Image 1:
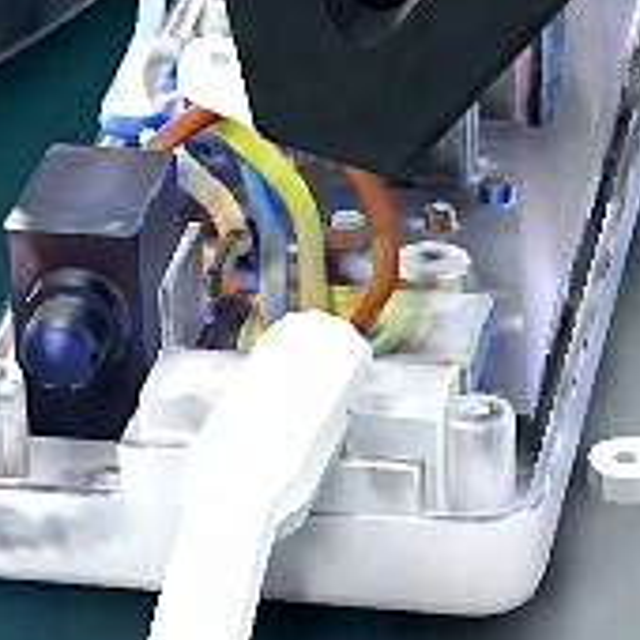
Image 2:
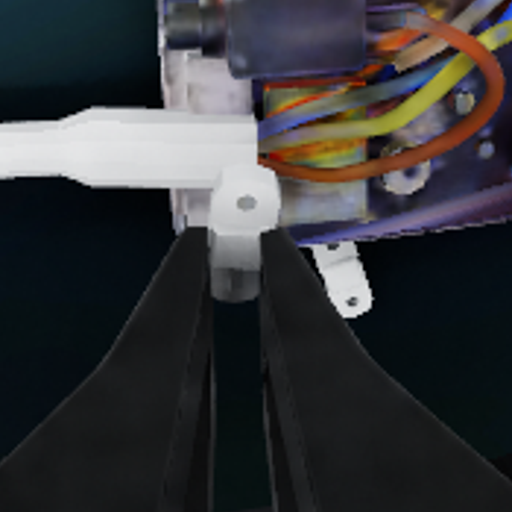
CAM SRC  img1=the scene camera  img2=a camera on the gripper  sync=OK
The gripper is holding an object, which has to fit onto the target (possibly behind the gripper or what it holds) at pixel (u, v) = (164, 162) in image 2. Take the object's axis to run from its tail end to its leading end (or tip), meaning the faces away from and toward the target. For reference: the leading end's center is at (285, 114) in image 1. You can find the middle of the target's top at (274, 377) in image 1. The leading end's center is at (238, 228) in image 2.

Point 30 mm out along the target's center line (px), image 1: (263, 79)
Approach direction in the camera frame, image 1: [0.05, 0.85, 0.52]
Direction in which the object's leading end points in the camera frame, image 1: [-0.20, 0.75, 0.63]
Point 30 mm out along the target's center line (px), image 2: (167, 264)
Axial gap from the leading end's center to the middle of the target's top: 22 mm
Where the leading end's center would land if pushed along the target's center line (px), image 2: (224, 158)
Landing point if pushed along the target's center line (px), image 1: (292, 331)
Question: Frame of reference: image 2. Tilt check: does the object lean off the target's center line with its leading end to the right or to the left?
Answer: Right
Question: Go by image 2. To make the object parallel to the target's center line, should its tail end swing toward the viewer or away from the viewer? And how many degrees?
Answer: Toward, 16 degrees
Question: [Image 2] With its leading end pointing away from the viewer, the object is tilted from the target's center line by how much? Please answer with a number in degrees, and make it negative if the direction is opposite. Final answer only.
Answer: -16
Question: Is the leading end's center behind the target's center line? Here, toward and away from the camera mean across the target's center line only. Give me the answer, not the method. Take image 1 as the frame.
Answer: Yes
